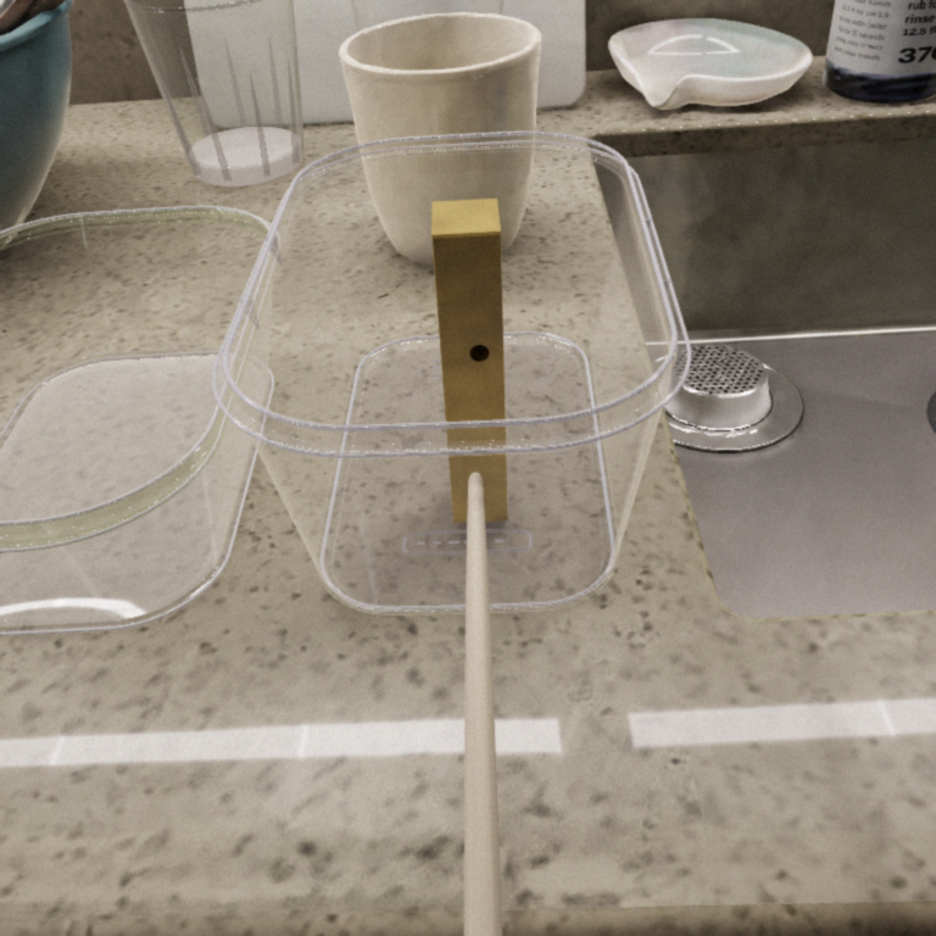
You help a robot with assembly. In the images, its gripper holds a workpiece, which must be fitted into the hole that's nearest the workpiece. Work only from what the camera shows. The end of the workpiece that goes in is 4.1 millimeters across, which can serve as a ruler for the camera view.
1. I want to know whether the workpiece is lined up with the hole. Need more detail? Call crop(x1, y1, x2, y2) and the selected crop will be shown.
crop(300, 320, 650, 670)
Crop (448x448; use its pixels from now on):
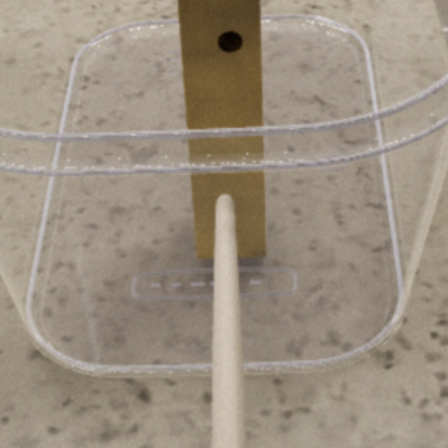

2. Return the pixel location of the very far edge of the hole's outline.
(230, 52)

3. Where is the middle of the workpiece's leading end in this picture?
(224, 197)

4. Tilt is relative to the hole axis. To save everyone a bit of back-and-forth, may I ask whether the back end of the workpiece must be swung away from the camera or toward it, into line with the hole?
Toward

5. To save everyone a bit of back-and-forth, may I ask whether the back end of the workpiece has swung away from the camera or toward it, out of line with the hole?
Away

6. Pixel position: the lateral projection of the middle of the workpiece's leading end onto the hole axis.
(239, 196)

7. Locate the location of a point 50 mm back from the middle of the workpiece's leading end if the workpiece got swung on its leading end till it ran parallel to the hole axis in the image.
(234, 399)

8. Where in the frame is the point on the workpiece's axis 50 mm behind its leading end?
(228, 411)

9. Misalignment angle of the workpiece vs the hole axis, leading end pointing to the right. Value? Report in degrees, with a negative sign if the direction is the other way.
1

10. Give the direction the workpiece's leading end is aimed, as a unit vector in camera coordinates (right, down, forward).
[-0.01, -0.67, 0.74]

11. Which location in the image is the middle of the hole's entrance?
(230, 42)

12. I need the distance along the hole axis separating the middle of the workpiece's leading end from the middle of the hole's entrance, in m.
0.0545 m

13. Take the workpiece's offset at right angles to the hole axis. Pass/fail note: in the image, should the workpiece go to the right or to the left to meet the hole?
To the right

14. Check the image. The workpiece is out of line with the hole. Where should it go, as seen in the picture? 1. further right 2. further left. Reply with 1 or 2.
1

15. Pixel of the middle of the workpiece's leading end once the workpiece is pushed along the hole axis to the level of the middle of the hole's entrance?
(217, 42)
